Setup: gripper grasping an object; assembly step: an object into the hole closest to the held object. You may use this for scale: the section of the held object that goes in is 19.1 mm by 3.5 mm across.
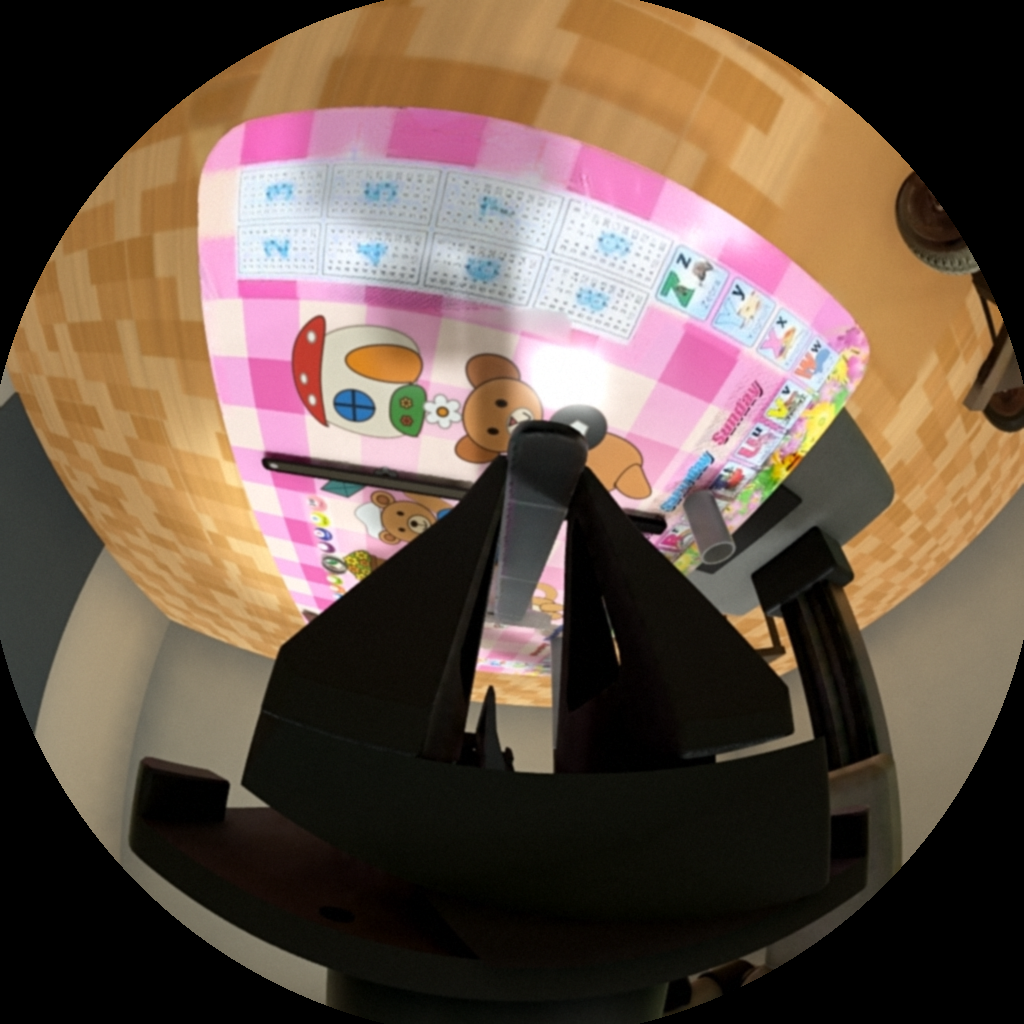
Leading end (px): (507, 618)
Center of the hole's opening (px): (500, 616)
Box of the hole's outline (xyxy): [486, 611, 515, 621]
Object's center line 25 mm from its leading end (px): (509, 609)
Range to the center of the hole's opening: 24.9 cm
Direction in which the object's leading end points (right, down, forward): [-0.07, 0.50, 0.86]
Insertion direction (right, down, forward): [-0.22, 0.18, 0.96]
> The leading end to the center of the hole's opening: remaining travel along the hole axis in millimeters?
Hard to tell when looking along the axis: about 0 to 10 mm. A side view would settle it.
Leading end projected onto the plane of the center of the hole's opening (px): (507, 618)
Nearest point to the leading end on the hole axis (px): (501, 616)
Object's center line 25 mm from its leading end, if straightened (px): (516, 622)
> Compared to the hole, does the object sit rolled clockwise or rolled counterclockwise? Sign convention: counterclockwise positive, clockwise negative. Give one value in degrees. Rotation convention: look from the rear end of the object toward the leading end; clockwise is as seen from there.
-5
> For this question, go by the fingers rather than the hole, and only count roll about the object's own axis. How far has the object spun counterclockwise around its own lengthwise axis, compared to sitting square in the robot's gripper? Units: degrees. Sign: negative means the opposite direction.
-5
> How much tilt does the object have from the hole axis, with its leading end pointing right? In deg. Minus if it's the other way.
+8
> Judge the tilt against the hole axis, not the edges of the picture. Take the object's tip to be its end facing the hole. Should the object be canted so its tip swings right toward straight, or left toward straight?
Left
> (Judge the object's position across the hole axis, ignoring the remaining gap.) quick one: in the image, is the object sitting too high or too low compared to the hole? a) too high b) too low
b
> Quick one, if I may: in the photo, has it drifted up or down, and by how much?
Down, 1 mm
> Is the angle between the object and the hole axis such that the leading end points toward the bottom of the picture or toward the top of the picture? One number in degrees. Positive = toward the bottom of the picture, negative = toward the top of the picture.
+19
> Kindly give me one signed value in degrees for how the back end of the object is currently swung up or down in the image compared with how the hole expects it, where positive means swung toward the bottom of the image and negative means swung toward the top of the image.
-19°
